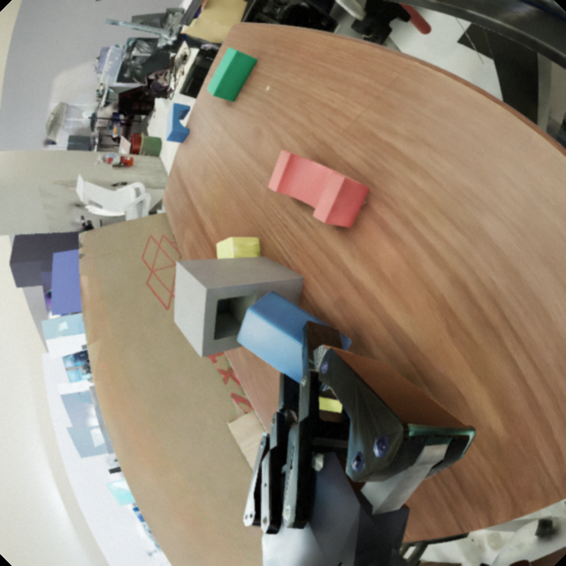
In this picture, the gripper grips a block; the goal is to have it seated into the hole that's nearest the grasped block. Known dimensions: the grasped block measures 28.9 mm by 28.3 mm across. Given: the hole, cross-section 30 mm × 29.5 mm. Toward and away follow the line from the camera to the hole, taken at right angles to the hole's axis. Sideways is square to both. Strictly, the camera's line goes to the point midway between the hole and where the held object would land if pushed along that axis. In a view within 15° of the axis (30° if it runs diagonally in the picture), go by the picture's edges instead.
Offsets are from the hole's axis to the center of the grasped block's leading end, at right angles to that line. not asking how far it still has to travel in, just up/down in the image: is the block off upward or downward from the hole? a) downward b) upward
b

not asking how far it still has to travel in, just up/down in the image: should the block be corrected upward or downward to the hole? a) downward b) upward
a

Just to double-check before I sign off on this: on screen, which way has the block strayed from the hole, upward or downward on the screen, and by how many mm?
Upward, 8.9 mm

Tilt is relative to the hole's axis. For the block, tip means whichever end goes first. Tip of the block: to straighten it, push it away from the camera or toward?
Away

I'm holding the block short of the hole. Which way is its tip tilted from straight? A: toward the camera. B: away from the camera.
A

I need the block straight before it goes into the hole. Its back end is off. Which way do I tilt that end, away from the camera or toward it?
Toward the camera.
